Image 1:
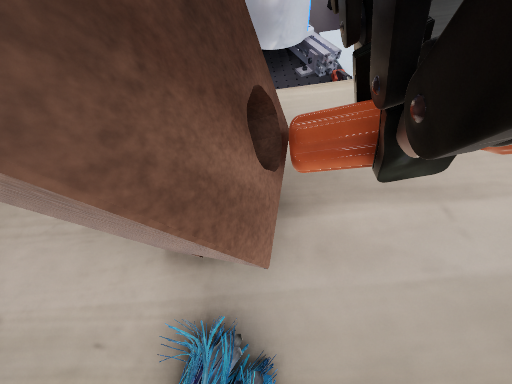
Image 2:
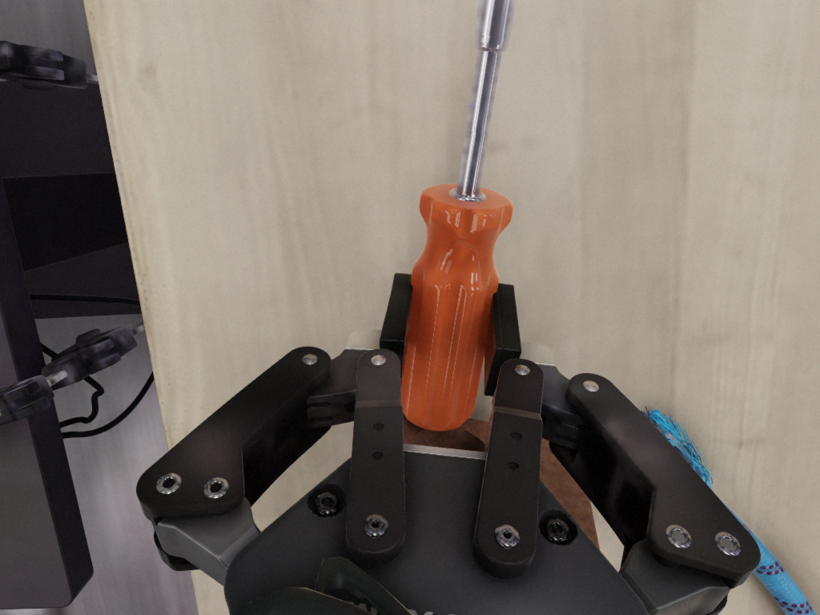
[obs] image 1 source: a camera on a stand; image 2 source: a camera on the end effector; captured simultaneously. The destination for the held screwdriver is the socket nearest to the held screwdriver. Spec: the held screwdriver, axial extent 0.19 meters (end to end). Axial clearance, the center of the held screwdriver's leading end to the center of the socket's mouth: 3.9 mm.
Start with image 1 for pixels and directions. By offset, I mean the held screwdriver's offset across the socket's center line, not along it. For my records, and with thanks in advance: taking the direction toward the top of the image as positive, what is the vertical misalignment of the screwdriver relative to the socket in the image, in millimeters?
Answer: -8.8 mm

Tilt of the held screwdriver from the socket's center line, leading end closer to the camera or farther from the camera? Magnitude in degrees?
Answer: 9° closer

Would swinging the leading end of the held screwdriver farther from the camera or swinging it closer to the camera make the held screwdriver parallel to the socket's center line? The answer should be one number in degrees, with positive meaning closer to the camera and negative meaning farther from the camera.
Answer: -9

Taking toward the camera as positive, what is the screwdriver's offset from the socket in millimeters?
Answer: -18.8 mm
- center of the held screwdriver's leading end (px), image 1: [291, 146]
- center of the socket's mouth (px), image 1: [268, 131]
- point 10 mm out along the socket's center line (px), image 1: [291, 126]
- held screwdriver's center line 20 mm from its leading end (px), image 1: [332, 140]
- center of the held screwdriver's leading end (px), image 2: [434, 412]
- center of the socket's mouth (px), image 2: [451, 462]
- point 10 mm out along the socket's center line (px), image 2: [458, 444]
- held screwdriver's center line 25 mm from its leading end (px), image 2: [442, 357]
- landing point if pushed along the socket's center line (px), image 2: [432, 419]
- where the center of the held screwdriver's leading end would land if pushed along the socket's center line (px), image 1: [283, 148]

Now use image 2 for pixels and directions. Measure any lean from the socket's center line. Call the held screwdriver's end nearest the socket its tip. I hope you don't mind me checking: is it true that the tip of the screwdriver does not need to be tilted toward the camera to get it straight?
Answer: Yes

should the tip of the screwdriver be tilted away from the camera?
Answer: yes
